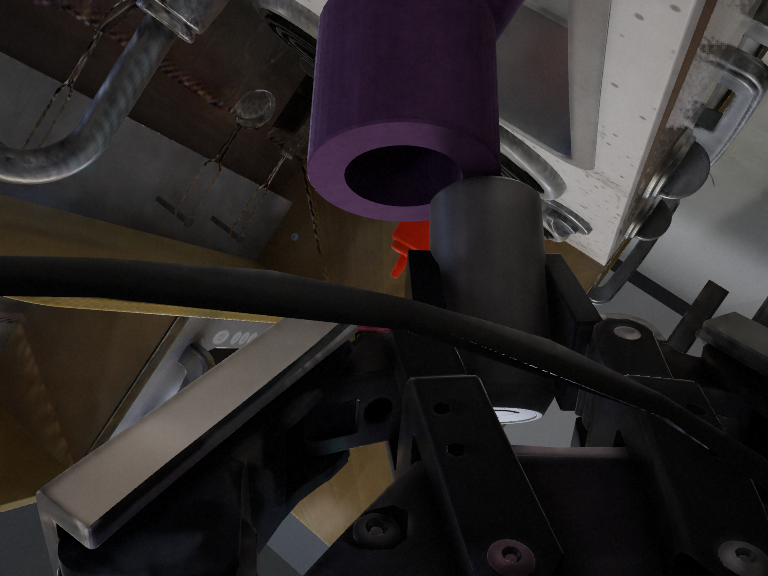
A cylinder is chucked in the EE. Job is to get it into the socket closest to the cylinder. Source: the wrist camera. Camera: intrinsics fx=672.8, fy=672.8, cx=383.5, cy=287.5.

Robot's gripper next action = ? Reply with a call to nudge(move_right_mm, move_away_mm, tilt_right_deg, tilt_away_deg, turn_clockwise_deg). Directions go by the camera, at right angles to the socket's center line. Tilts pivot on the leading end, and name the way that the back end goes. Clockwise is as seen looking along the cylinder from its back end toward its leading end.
nudge(-19.9, -8.8, 0, -1, 0)

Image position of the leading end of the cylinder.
x=484, y=199

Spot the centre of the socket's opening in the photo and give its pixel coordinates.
x=403, y=178

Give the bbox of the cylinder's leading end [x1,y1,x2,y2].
[430, 171, 539, 223]

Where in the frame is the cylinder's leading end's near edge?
x=487, y=171

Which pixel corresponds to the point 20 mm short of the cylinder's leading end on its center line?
x=487, y=273

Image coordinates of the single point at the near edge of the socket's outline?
x=399, y=145

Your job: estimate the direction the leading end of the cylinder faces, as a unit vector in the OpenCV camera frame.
[0.02, -0.94, 0.35]

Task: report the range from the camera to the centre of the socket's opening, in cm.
16.5 cm

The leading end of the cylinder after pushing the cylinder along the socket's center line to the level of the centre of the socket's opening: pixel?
x=484, y=194

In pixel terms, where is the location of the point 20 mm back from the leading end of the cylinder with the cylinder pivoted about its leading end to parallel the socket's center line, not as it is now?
x=486, y=272
